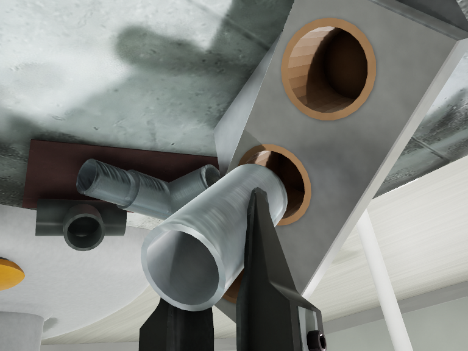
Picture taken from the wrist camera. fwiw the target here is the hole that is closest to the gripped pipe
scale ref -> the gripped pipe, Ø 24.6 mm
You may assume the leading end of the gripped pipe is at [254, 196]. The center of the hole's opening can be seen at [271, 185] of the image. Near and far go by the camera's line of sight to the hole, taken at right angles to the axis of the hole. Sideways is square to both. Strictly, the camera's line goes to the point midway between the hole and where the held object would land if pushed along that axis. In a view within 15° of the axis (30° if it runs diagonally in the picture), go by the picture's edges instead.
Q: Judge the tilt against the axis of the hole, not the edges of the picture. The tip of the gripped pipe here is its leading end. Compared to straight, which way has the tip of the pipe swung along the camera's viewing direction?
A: Away from the camera
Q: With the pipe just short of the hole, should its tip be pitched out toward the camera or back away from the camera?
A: Out toward the camera
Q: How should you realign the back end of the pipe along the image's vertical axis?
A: Tilt it up
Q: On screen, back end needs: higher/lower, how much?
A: Higher, 6°
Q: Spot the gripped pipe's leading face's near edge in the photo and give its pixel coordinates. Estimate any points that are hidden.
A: [280, 179]
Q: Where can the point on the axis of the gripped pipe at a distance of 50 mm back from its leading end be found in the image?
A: [187, 262]
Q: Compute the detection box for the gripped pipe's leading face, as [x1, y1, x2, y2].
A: [223, 163, 287, 228]
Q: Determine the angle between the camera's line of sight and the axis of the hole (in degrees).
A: 34 degrees
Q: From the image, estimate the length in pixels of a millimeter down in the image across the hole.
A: 2.6
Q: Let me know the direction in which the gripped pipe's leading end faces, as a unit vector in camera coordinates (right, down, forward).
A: [0.39, -0.30, 0.87]
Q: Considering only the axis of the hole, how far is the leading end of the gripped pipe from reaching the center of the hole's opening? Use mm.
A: 12.3 mm
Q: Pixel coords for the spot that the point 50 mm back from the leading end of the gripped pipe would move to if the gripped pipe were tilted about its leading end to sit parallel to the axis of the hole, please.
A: [160, 256]
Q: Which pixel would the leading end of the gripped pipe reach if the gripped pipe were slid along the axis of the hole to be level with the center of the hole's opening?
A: [270, 186]
